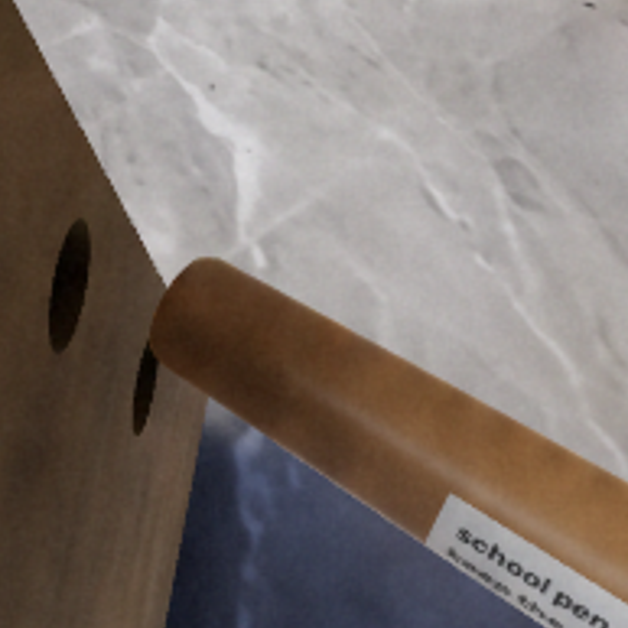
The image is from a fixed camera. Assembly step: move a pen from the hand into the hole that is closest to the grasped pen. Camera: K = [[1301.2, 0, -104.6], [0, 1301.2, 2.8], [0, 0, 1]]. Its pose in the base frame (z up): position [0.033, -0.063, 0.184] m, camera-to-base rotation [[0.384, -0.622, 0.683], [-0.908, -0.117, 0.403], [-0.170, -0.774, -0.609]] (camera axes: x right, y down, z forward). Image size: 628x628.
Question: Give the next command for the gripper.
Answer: Swing the pen's tail end 20° up in the image and 7° away from the camera, pivoting on its leading end. Move the pen 0.6 mm down in the image and 0.6 mm away from the camera. Then push it straight in.
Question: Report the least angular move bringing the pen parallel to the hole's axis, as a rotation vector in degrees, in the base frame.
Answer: [-7, 0, 20]
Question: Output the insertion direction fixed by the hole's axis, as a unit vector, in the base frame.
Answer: [0.00, 1.00, 0.00]
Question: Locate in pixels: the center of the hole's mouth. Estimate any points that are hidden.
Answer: (70, 285)
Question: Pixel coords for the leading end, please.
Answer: (172, 299)
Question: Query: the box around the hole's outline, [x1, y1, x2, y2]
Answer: [48, 217, 90, 353]
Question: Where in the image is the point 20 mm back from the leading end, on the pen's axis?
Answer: (405, 442)
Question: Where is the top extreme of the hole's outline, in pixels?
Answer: (82, 218)
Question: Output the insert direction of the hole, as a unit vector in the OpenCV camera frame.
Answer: [-0.91, -0.12, 0.40]
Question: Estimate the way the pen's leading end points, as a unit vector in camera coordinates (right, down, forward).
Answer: [-0.74, -0.40, 0.54]
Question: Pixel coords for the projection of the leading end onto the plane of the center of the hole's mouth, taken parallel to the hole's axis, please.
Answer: (70, 277)
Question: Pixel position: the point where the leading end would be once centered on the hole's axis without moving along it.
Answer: (172, 307)
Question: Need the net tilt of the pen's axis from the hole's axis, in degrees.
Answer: 21
